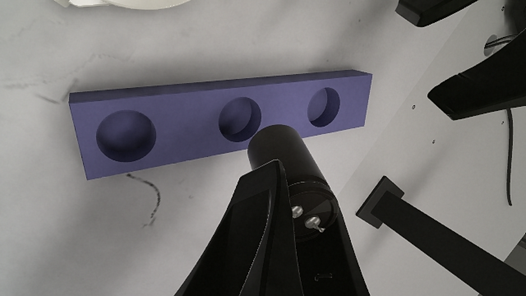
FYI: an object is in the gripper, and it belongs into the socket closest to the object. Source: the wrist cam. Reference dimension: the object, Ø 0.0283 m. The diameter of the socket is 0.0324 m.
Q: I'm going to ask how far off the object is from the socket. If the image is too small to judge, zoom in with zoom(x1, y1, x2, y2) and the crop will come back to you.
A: zoom(90, 0, 360, 270)
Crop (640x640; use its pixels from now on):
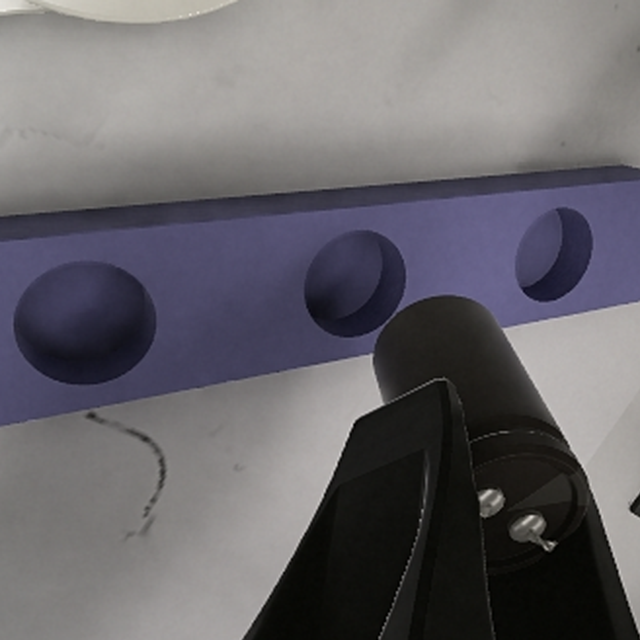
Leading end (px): (437, 350)
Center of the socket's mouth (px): (356, 285)
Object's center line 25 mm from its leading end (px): (467, 422)
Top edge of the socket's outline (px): (355, 230)
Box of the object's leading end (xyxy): [371, 291, 500, 403]
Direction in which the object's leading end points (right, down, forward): [-0.20, -0.54, 0.82]
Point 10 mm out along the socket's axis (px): (371, 295)
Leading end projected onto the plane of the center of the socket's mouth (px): (326, 270)
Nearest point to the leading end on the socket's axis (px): (472, 366)
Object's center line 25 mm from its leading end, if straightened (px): (505, 399)
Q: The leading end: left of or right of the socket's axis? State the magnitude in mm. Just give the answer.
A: 9.1 mm left
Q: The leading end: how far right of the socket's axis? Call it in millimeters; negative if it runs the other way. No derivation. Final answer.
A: -9.1
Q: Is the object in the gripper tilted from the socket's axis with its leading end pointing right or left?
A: Right
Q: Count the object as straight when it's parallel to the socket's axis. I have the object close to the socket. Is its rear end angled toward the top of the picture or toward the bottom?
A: Bottom
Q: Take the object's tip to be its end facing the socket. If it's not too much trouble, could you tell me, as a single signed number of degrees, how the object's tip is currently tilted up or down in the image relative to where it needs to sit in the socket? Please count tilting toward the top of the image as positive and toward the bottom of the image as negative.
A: +9°
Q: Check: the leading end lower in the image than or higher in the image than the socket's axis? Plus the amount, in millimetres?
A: 5.9 mm higher
